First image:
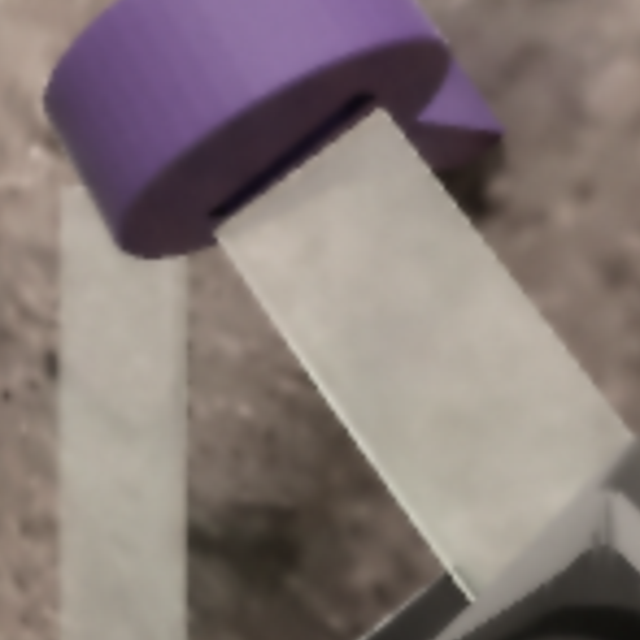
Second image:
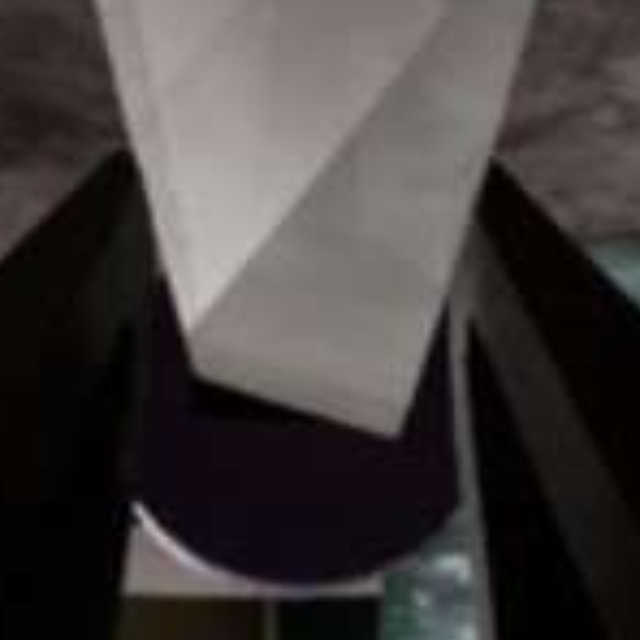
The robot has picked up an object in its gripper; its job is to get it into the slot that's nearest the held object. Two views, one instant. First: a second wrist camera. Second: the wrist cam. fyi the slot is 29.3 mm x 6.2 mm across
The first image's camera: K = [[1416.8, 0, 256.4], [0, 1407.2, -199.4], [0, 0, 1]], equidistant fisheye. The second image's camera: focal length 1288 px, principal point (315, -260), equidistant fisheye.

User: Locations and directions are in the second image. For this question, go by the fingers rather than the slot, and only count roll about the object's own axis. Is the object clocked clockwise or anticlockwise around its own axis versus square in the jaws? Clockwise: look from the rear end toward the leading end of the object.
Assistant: clockwise
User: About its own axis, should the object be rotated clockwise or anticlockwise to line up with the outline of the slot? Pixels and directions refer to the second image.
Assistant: anticlockwise
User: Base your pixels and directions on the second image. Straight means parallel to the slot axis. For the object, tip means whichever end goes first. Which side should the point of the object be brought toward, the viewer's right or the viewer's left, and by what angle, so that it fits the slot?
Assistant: The viewer's left, 3°
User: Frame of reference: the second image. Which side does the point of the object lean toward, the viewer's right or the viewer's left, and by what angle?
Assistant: The viewer's right, 3°
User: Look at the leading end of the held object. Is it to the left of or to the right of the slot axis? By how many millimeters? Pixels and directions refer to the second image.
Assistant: left, 0.1 mm
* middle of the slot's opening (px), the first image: (289, 157)
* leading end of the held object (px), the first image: (300, 172)
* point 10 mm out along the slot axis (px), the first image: (327, 218)
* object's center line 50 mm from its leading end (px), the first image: (520, 476)
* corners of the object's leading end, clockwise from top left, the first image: (211, 231), (379, 106), (387, 113), (223, 235)
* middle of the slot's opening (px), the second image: (300, 398)
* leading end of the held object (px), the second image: (300, 392)
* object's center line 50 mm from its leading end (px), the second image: (301, 271)
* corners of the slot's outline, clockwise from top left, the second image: (191, 370), (409, 379), (410, 422), (188, 414)
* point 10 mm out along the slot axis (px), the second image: (305, 380)
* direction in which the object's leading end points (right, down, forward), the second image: [-0.01, 0.68, 0.73]
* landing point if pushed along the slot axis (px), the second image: (299, 396)
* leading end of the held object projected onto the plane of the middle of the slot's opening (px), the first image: (290, 157)
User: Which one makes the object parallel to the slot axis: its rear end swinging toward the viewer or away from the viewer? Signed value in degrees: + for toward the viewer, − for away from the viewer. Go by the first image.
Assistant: -1
